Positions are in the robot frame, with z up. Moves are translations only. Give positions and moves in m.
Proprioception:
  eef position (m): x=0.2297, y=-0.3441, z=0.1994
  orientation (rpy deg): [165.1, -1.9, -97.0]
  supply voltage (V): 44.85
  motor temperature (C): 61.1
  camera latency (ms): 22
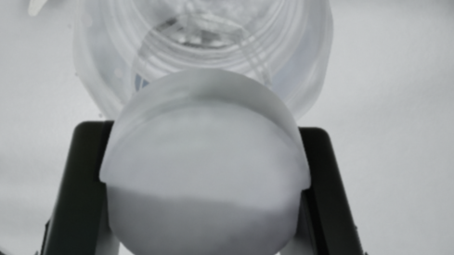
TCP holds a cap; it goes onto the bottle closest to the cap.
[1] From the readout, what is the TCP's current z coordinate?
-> 0.1994 m
